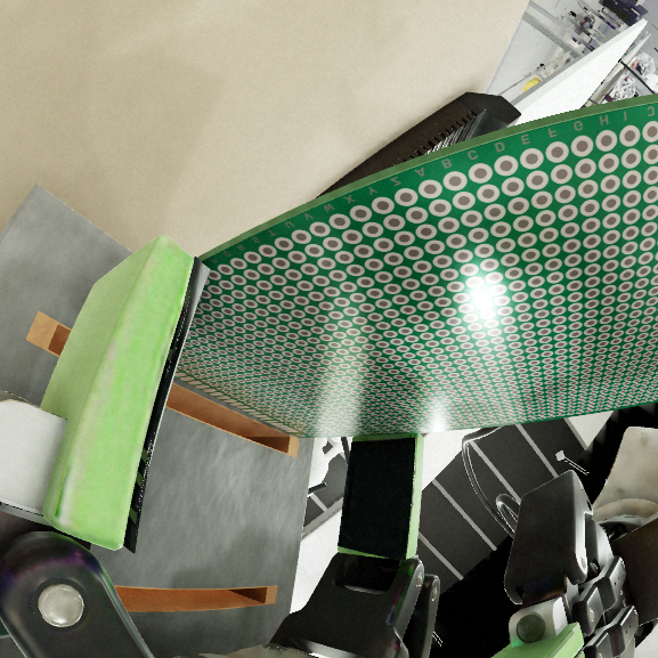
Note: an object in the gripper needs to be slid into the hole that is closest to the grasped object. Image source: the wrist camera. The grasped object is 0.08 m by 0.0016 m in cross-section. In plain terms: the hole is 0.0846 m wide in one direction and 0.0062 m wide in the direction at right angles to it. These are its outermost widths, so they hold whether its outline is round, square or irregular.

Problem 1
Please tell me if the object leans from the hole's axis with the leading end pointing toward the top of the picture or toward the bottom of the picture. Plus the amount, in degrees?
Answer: 0°
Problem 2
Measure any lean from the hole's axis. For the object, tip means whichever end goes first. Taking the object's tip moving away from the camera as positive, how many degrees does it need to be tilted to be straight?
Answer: -2°
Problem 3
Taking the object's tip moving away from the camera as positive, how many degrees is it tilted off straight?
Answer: 2°
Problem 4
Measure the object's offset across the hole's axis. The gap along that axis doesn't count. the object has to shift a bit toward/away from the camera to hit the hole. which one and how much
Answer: toward, 5.9 mm
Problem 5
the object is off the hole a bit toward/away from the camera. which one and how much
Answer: away, 5.9 mm
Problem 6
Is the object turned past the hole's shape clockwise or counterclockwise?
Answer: clockwise
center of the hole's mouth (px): (195, 406)
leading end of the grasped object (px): (214, 393)
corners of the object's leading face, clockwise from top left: (89, 321), (300, 433), (299, 437), (86, 327)
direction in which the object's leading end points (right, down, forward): [-0.79, 0.17, 0.59]
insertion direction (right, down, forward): [-0.81, 0.16, 0.57]
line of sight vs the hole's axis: 38°
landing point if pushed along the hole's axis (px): (210, 394)
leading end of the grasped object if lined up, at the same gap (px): (198, 406)
